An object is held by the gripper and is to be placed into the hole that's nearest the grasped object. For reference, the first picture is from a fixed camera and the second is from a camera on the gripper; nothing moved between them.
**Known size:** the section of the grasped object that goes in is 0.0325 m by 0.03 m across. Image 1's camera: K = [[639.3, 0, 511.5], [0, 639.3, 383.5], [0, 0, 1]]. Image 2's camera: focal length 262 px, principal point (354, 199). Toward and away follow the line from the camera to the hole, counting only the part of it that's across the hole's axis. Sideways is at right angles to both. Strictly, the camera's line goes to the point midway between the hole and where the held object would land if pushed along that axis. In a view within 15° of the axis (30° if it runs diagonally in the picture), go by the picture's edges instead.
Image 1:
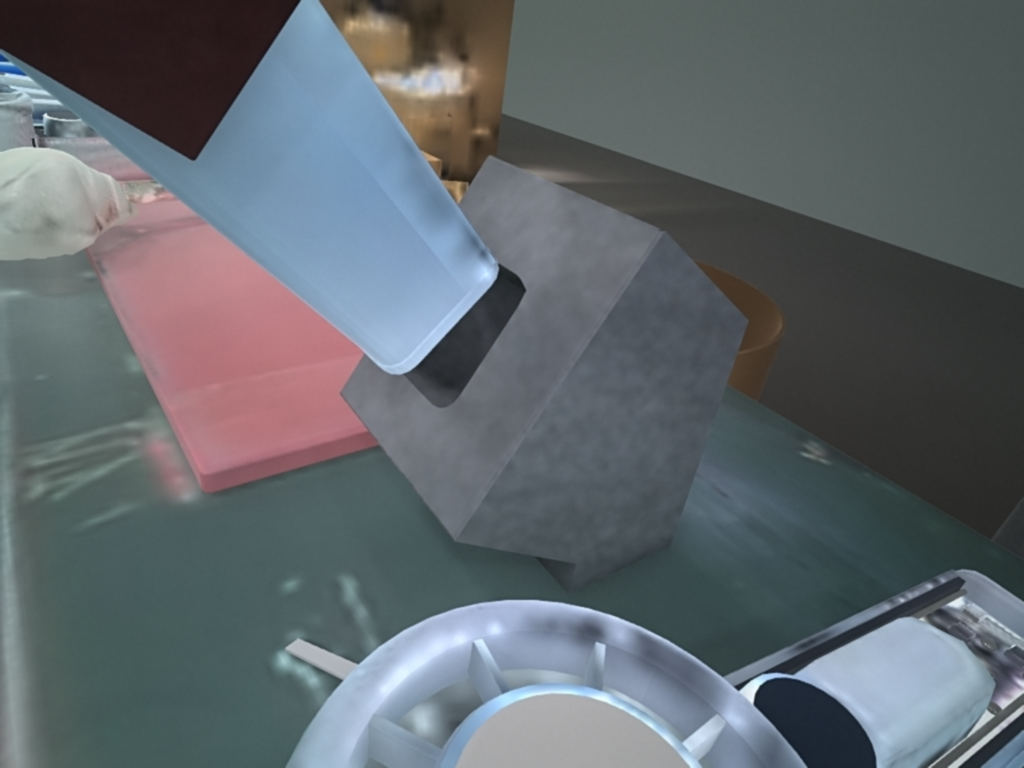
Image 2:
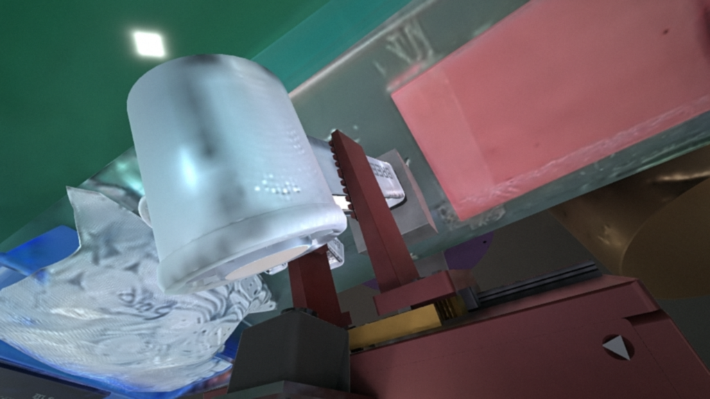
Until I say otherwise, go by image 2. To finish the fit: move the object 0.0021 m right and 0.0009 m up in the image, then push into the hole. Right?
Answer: No. That move goes the wrong way. Swing the object's tail end 4 deg right and 16 deg up in the image, pivoting on its leading end. Move the object 0.0021 m left and 0.0009 m up in the image. Then slide it straight in.
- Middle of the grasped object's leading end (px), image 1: (414, 292)
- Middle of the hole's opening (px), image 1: (451, 322)
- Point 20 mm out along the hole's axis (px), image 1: (383, 284)
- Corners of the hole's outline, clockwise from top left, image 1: (456, 236), (532, 284), (445, 417), (383, 353)
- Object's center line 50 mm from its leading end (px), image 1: (247, 112)
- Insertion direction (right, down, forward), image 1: [0.62, 0.30, 0.72]
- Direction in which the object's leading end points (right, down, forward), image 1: [0.37, 0.42, 0.83]
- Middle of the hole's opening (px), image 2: (383, 192)
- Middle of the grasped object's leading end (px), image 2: (381, 188)
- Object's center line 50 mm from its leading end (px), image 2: (347, 184)
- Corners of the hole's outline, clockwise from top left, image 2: (360, 183), (393, 166), (408, 202), (373, 218)
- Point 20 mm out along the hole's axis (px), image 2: (374, 183)
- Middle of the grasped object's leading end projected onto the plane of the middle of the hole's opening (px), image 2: (386, 193)
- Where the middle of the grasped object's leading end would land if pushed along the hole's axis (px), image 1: (451, 313)

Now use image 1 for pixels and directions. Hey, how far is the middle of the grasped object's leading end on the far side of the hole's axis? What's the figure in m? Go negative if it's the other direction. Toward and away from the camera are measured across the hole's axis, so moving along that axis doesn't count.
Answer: 0.0015

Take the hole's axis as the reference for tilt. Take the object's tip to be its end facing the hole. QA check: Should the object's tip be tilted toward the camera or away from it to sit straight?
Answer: The tip should be tilted 11° toward the camera.

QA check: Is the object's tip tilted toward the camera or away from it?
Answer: The tip is tilted 11° away from the camera.
